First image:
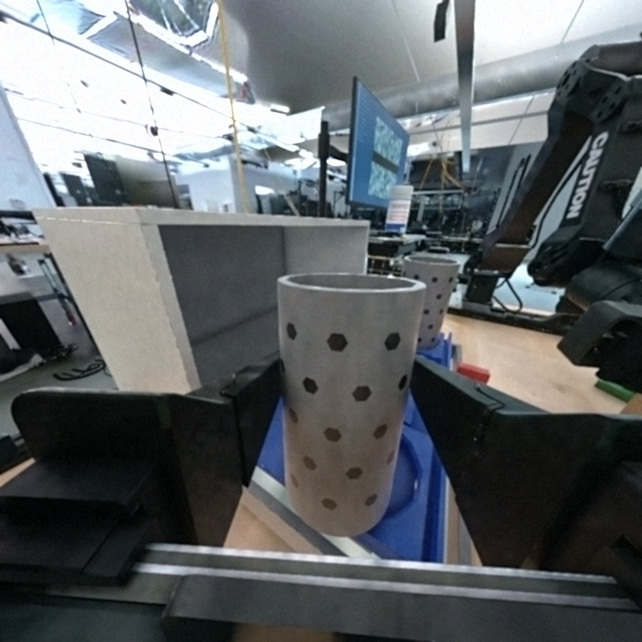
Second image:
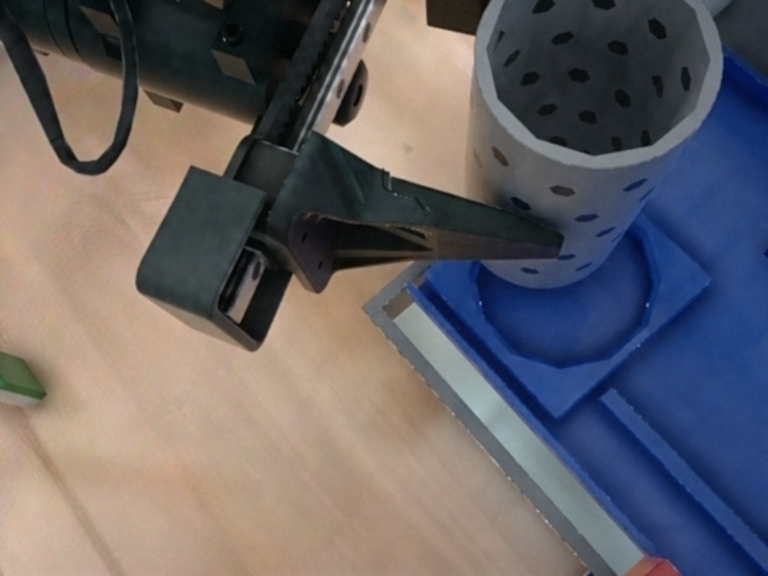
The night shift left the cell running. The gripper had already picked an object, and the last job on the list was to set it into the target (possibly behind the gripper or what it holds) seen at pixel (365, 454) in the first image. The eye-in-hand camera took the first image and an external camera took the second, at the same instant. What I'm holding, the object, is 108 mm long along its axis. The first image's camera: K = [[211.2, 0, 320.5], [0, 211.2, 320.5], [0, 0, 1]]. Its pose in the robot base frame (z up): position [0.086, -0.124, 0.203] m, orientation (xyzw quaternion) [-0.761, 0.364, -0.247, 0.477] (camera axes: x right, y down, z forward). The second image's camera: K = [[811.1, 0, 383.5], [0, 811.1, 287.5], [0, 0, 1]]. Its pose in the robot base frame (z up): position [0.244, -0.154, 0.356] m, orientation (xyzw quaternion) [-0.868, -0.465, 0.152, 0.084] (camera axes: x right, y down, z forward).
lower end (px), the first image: (337, 472)
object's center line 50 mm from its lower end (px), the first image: (341, 398)
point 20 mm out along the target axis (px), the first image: (369, 433)
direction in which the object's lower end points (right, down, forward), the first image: [-0.02, 0.95, 0.30]
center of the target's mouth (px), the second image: (562, 276)
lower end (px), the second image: (540, 211)
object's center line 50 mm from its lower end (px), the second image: (560, 155)
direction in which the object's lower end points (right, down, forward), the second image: [0.06, 0.25, 0.97]
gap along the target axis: 6 mm
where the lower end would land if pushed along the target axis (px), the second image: (540, 217)
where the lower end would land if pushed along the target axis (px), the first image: (336, 478)
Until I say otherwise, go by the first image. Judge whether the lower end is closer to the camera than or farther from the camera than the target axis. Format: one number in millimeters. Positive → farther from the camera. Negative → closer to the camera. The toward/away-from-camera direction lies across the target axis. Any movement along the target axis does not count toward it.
-19
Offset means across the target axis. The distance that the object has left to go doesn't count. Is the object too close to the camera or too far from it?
Too close
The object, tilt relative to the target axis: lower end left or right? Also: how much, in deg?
right, 2.4 degrees
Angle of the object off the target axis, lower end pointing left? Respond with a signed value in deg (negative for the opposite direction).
-2.4
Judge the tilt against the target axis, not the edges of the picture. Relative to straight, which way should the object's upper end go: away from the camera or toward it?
Its upper end should go toward the camera.
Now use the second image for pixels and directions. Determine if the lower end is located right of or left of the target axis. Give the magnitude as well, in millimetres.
left, 9 mm
